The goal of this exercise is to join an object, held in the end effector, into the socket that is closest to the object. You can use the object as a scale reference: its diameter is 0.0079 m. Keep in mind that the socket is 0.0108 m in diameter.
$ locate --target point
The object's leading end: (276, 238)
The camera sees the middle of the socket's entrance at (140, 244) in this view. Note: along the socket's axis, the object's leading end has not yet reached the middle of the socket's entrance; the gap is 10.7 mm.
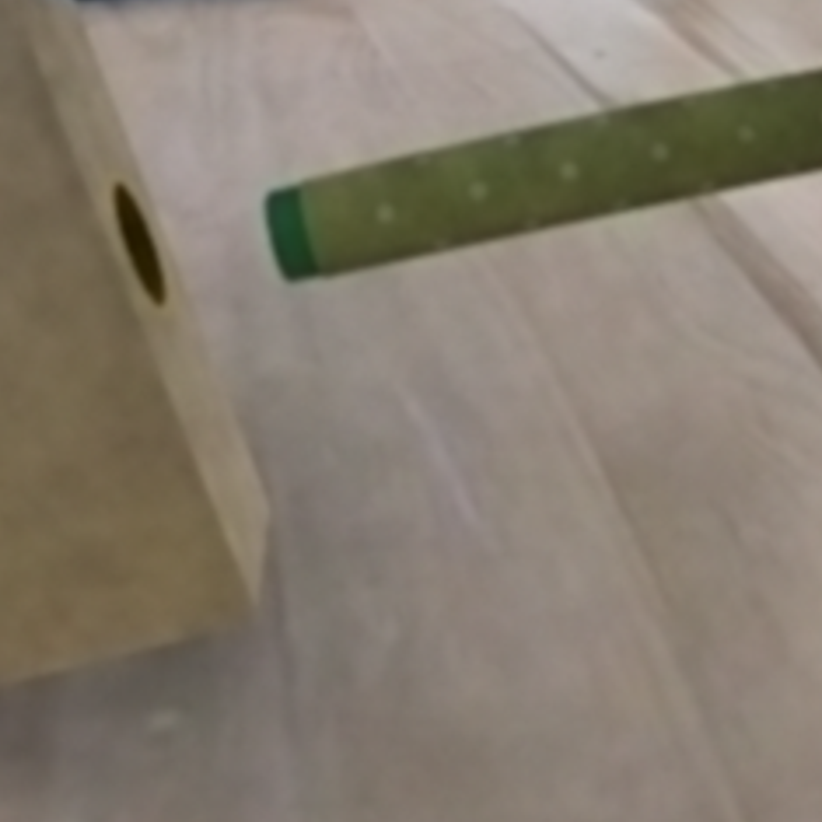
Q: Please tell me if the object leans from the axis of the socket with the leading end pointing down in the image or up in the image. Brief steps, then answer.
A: Leading end at (276, 238)
30 mm back along its center line: (649, 154)
If it were straight, that would be at (634, 119)
The difference has a component of 36.7 px down in the image
At about 12.91 px/mm, that's 36.7 / 12.91 = 2.8 mm
Its tail end leans asin(2.8 / 30) = 5° that way, so its leading end points up in the image
So: Up
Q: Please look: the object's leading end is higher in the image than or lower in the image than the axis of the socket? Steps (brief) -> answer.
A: Leading end at (276, 238), socket at (140, 244)
Gap along the axis ≈ 10.7 mm
Pushed straight in, it lands at (150, 282)
Its miss has a component of 39.1 px down in the image
Scale that way ≈ 12.38 px/mm
Offset = 39.1 / 12.38 = 3.2 mm
So: Lower
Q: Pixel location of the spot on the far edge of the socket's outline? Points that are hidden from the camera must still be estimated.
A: (153, 240)
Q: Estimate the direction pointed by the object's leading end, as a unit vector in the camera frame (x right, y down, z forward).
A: [-0.95, 0.21, 0.24]
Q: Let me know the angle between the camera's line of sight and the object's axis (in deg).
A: 81 degrees
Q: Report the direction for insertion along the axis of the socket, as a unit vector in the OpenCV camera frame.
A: [-0.93, 0.31, 0.20]
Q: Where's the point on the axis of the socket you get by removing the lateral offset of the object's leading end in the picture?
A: (264, 200)
